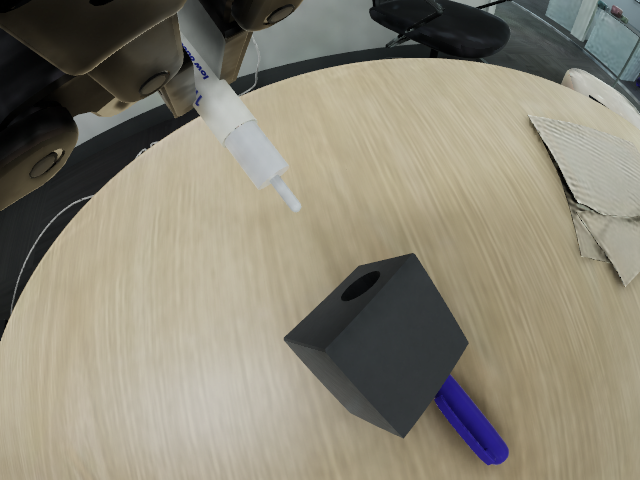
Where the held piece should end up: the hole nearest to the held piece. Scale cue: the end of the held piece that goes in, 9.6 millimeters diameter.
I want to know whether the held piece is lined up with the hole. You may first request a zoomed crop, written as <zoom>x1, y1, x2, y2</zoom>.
<zoom>210, 100, 520, 410</zoom>
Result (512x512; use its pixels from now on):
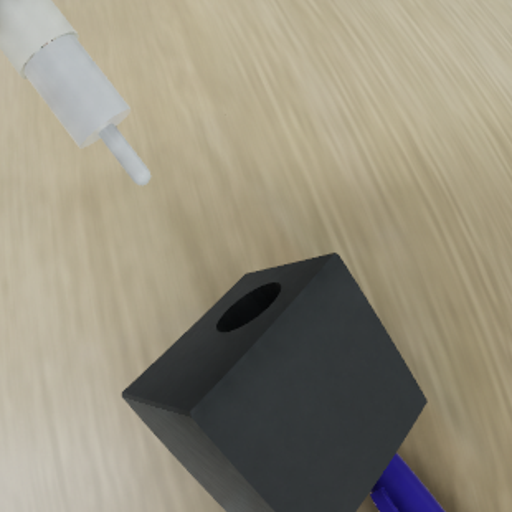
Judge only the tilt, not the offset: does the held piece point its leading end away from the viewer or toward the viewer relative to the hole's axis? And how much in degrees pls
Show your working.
If it were straight, the held piece would be seen about 90° from end-on
It's seen about 91° from end-on
Its tail end leans 91 - 90 = 1° away from the viewer, so its leading end points toward the viewer
So: toward, 1 degree
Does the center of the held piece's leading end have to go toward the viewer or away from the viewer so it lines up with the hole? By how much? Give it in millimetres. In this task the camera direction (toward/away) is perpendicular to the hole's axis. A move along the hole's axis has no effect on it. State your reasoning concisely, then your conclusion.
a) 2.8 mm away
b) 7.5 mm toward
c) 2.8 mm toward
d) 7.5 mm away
Leading end at (147, 183), hole at (248, 306)
Gap along the axis ≈ 25.5 mm
Pushed straight in, it lands at (244, 316)
Its miss has a component of 5.5 px toward the viewer
Scale that way ≈ 1.98 px/mm
Offset = 5.5 / 1.98 = 2.8 mm
So: a
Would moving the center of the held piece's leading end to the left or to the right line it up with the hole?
right
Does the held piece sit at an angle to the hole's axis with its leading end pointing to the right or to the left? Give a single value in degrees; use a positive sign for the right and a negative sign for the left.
1
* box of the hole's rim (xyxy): [216, 282, 280, 332]
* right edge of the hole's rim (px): (279, 283)
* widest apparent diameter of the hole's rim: 78 px
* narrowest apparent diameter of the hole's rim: 24 px
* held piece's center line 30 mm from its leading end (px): (32, 32)
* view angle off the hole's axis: 72 degrees
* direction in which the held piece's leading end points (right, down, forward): [0.60, 0.79, 0.10]
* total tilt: 1 degree
